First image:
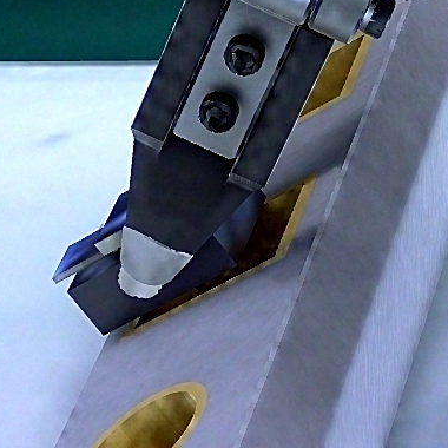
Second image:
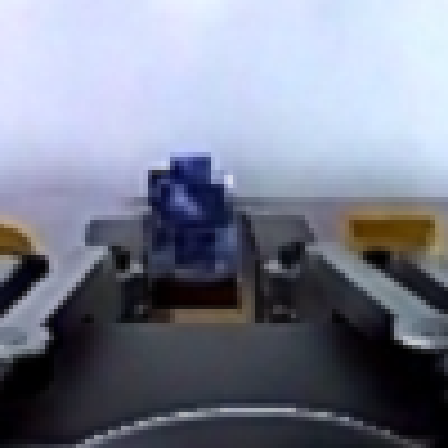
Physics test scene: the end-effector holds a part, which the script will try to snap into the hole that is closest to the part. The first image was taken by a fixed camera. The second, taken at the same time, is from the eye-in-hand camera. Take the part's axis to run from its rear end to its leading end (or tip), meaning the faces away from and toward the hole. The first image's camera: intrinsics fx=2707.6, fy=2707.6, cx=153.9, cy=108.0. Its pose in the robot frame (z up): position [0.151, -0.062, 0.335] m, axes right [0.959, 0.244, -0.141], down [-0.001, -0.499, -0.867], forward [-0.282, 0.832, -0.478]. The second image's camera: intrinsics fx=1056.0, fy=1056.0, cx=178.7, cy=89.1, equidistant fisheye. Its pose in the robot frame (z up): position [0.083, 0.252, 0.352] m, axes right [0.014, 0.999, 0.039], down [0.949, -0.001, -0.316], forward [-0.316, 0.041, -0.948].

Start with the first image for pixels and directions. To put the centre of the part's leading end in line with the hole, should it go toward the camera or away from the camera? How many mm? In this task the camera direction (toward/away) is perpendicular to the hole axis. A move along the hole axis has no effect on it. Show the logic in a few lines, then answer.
The first image: leading end at [185, 266], hole at [219, 255]
The second image: leading end at [190, 240], hole at [196, 262]
Let g be the gap along the axis, d the offset away from the first image's camera, and s the offset to the right in the first image
s ≈ -4.9 mm
In the first image it looks 2.1 mm out along the axis: 0.95 g + 0.32 d = 2.1
In the second image it looks -1.7 mm across the axis (right is positive): 0.8 d + 0.6 s = -1.7
Solving: g = 1.7 mm, d = 1.5 mm
Answer: 1.5 mm toward
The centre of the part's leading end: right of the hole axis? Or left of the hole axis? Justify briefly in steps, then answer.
Leading end at [185, 266], hole at [219, 255]
Gap along the axis ≈ 1.7 mm
Pushed straight in, it lands at [192, 274]
Its miss has a component of 33.1 px left
Scale that way ≈ 6.68 px/mm
Offset = 33.1 / 6.68 = 5.0 mm
Answer: left
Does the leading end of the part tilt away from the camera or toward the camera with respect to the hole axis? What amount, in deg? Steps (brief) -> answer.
Leading end at [185, 266]
10 mm back along its center line: [145, 216]
If it were straight, that would be at [144, 216]
The difference has a component of 0.1 px away from the camera
At about 2.0 px/mm, that's 0.1 / 2.0 = 0.0 mm
Its rear end leans asin(0.0 / 10) = 0° that way
Answer: 0°
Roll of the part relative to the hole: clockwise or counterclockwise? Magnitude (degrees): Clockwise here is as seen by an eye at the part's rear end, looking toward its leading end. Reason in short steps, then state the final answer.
Across its leading end, its midline runs from [120, 300] to [252, 230]
Matched to the hole, that would run from [120, 299] to [252, 231]
So it's rolled about 1° counterclockwise
Answer: 1° counterclockwise
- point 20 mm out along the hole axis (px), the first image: [138, 156]
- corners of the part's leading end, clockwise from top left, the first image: [136, 266], [266, 196], [237, 265], [103, 335]
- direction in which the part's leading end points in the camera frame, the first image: [0.60, 0.75, 0.26]
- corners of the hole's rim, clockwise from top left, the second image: [152, 216], [239, 217], [244, 310], [151, 310]
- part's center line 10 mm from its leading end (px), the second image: [192, 210]
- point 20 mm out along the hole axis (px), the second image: [200, 201]
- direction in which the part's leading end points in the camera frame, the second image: [-0.03, 0.75, 0.66]
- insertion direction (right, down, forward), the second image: [-0.03, 0.75, 0.66]
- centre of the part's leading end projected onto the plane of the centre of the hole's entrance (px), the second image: [190, 245]
